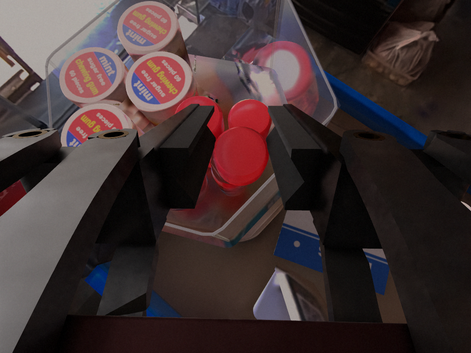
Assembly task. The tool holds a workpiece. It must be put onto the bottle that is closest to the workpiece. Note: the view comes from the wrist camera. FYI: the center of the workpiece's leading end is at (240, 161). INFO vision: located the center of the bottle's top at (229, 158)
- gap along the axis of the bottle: 9 mm
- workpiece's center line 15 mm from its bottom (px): (240, 153)
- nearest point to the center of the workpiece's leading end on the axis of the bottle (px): (228, 154)
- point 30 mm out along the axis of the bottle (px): (226, 141)
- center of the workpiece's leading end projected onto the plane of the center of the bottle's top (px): (240, 165)
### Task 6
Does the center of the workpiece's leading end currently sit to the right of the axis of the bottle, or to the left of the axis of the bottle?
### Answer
right
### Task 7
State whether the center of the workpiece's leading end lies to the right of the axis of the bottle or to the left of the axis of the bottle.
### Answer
right
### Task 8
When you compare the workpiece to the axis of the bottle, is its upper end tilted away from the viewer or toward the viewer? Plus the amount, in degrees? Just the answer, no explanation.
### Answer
0°
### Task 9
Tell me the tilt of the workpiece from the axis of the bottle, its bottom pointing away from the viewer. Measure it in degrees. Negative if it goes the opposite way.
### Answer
0
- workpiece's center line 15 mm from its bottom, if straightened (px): (240, 153)
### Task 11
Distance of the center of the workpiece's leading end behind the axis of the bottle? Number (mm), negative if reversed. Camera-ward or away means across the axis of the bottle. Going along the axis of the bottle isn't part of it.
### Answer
-5
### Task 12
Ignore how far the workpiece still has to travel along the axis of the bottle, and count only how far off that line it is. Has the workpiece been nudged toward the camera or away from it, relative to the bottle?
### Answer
Toward it
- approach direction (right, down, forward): [0.01, 0.20, 0.98]
